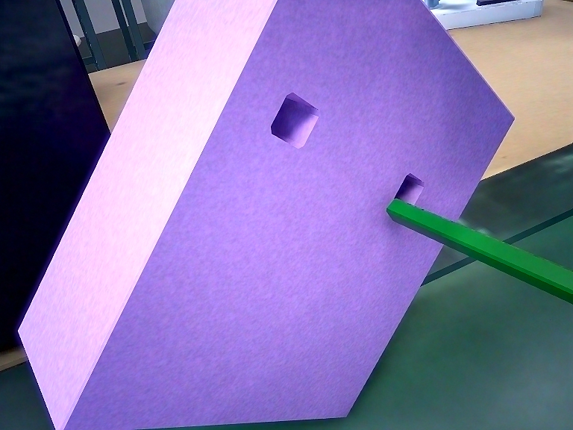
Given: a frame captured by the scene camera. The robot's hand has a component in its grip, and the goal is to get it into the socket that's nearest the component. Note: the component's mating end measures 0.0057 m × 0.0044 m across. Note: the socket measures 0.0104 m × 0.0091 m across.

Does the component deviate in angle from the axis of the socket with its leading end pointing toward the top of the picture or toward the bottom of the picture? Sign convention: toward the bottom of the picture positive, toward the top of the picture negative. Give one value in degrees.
+3
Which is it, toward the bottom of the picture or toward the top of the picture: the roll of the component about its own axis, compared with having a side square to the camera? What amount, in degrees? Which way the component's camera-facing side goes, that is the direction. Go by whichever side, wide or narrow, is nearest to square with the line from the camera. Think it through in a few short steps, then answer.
Across its leading end, its midline runs from [389, 215] to [399, 203]
Square to the camera, that would run from [390, 217] to [397, 201]
So it's rolled about 22° toward the top of the picture
=> Up, 22°
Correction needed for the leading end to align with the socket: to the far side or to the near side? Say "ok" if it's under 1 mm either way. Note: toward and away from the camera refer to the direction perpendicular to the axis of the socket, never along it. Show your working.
Leading end at [394, 209], socket at [409, 192]
Gap along the axis ≈ 3.0 mm
Pushed straight in, it lands at [386, 205]
Its miss has a component of 14.8 px to the near side
Scale that way ≈ 2.09 px/mm
Offset = 14.8 / 2.09 = 7.1 mm
=> Far side
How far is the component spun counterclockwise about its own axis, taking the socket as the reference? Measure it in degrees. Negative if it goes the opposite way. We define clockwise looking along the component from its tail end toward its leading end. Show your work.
Across its leading end, its midline runs from [389, 215] to [399, 203]
Matched to the socket, that would run from [390, 217] to [398, 202]
So it's rolled about 19° clockwise
=> -19
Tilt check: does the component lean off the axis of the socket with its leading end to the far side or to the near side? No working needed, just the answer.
Far side
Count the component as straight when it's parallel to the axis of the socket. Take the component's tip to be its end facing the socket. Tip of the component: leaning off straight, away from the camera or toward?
Away
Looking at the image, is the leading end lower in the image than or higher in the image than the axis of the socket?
Lower
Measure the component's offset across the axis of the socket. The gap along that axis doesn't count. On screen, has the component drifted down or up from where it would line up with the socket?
Down
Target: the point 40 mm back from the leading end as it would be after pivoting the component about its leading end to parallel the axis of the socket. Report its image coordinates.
[541, 284]
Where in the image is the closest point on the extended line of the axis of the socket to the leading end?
[417, 196]
